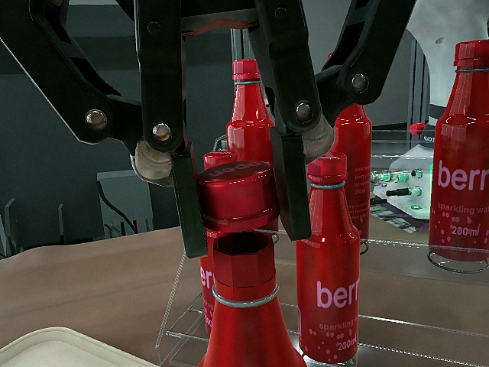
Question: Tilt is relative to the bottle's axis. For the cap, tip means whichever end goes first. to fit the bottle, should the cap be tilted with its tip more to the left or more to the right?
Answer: left
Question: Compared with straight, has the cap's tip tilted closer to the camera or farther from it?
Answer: Farther from the camera.
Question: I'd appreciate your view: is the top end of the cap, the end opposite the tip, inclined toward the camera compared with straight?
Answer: Yes
